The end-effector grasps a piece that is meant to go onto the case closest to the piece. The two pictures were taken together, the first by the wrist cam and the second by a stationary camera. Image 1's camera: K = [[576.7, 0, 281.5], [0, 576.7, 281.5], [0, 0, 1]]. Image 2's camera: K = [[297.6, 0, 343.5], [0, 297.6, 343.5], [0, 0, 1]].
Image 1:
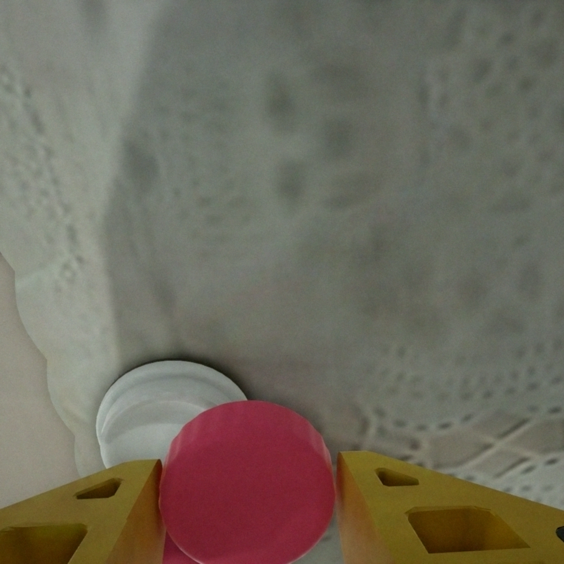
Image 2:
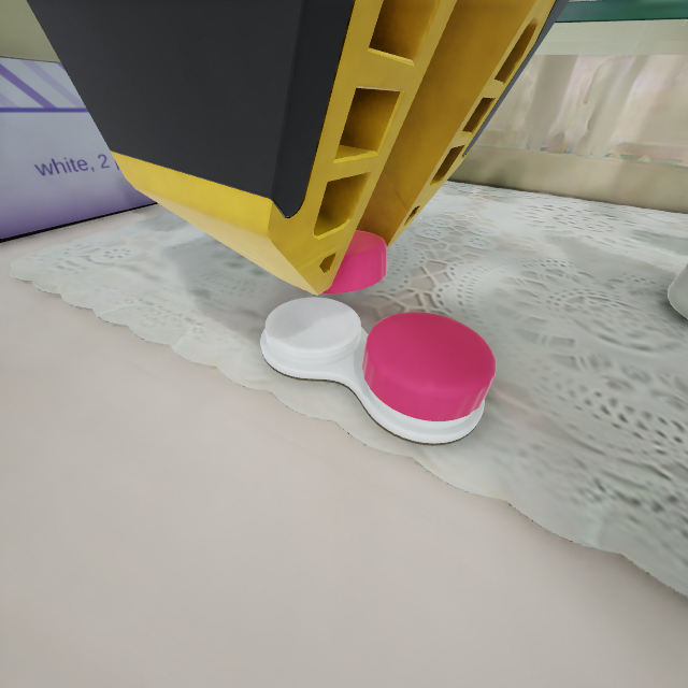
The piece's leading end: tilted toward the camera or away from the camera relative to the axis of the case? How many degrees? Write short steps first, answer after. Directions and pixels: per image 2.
Leading end at [337, 272]
10 mm back along its center line: [335, 237]
If it were straight, that would be at [338, 237]
The difference has a component of 1.0 px away from the camera
At about 1.33 px/mm, that's 1.0 / 1.33 = 0.8 mm
Its tail end leans asin(0.8 / 10) = 5° that way, so its leading end points toward the camera
Answer: 5° toward
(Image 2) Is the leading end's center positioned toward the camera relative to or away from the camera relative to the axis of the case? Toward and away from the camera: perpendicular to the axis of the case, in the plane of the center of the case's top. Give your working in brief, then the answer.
Image 2: leading end at [337, 272], case at [313, 320]
Image 1: leading end at [248, 473], case at [172, 451]
Let g be the gap along the axis, d the offset away from image 2's camera, and s the offset to the right in image 2
s ≈ 6.8 mm
In image 2 it looks 14.0 mm out along the axis: 0.82 g + 0.57 d - 0.03 s = 14.0
In image 1 it looks 2.1 mm out along the axis: 0.67 g - 0.56 d + 0.49 s = 2.1
Solving: g = 8.6 mm, d = 12.5 mm
Answer: Away
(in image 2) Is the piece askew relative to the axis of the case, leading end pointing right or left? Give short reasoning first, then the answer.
Leading end at [337, 272]
10 mm back along its center line: [335, 237]
If it were straight, that would be at [338, 237]
The difference has a component of 3.9 px left
At about 3.7 px/mm, that's 3.9 / 3.7 = 1.1 mm
Its tail end leans asin(1.1 / 10) = 6° that way, so its leading end points right
Answer: Right
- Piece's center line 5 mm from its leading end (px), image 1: [248, 492]
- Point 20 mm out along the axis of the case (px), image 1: [157, 542]
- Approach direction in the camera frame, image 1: [-0.06, -0.42, 0.90]
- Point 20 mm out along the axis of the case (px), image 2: [311, 250]
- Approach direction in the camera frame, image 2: [-0.04, 0.77, 0.63]
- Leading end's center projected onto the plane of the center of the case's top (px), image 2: [337, 297]
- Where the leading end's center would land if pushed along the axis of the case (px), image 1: [247, 439]
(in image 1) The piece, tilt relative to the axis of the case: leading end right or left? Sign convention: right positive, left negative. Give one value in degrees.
1
